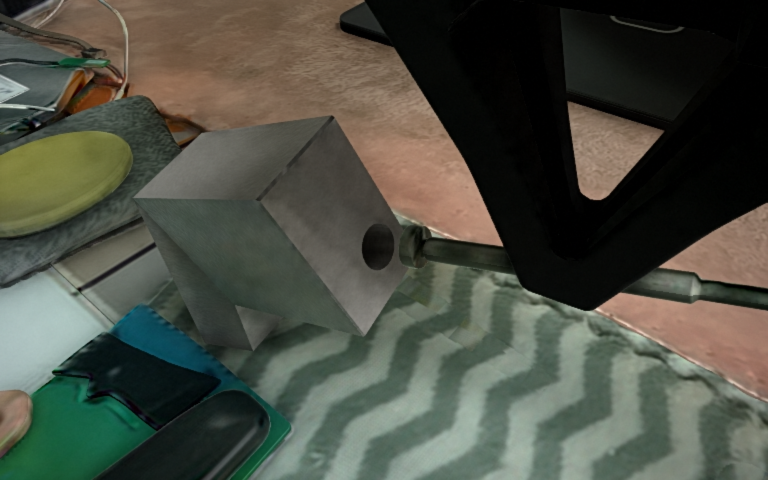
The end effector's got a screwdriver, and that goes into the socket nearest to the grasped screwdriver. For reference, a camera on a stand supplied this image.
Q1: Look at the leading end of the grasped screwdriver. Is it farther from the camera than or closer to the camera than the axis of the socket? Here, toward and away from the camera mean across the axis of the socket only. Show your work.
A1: Leading end at (407, 245), socket at (378, 246)
Gap along the axis ≈ 6.9 mm
Pushed straight in, it lands at (385, 243)
Its miss has a component of 6.6 px farther from the camera
Scale that way ≈ 2.79 px/mm
Offset = 6.6 / 2.79 = 2.4 mm
So: farther
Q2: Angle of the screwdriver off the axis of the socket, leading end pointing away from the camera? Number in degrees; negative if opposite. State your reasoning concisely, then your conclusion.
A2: If it were straight, the screwdriver would be seen about 50° from end-on
It's seen about 59° from end-on
Its rear end leans 59 - 50 = 9° farther from the camera, so its leading end points closer to the camera
So: -9
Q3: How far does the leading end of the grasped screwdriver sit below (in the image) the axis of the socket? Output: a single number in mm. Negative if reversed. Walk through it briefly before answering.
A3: Leading end at (407, 245), socket at (378, 246)
Gap along the axis ≈ 6.9 mm
Pushed straight in, it lands at (385, 243)
Its miss has a component of 3.8 px up in the image
Scale that way ≈ 4.13 px/mm
Offset = 3.8 / 4.13 = 0.9 mm
So: -0.9
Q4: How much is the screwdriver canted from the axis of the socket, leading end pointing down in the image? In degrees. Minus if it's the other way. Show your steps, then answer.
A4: Leading end at (407, 245)
50 mm back along its center line: (636, 279)
If it were straight, that would be at (626, 264)
The difference has a component of 14.9 px down in the image
At about 5.54 px/mm, that's 14.9 / 5.54 = 2.7 mm
Its rear end leans asin(2.7 / 50) = 3° that way, so its leading end points up in the image
So: -3
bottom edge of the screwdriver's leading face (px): (404, 266)
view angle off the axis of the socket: 47°
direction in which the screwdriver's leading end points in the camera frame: [-0.83, -0.12, 0.55]
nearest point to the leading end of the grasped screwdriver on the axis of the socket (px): (400, 248)
